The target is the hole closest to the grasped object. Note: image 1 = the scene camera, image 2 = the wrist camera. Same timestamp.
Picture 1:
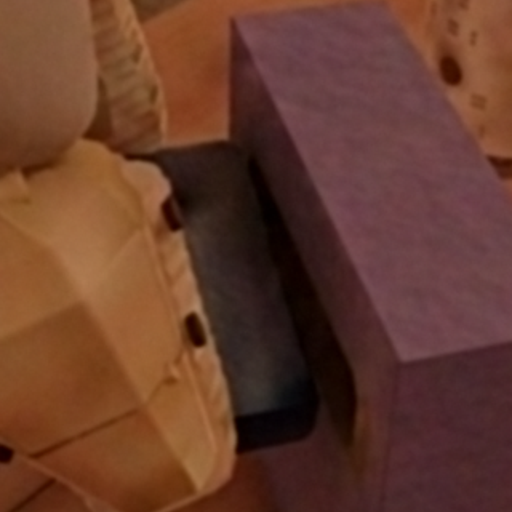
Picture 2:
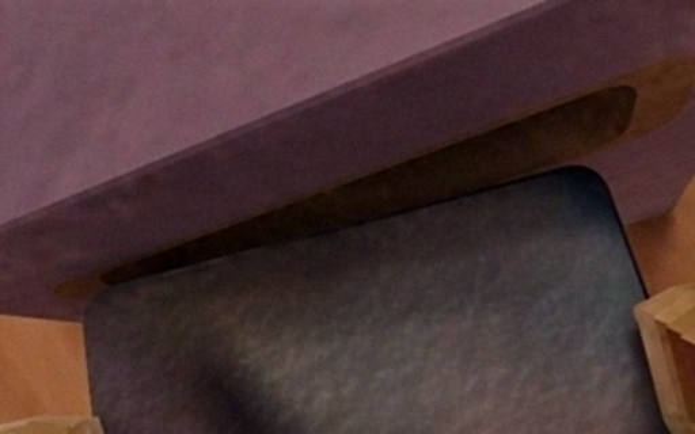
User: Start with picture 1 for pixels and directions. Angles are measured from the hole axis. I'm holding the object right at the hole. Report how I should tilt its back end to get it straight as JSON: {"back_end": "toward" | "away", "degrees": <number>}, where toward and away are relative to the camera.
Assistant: {"back_end": "toward", "degrees": 2}
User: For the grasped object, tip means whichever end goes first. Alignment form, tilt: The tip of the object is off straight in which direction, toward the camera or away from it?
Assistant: The tip is off straight by 2° toward the camera.
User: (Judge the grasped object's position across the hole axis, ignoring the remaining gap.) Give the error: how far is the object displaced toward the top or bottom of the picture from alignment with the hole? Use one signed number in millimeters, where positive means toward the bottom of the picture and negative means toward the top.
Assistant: -3.5 mm
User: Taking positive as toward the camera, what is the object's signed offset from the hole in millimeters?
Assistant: -2.1 mm
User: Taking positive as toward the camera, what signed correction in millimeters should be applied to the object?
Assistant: +2.1 mm
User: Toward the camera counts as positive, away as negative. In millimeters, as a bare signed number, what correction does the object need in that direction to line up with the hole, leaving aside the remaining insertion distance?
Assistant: 2.1
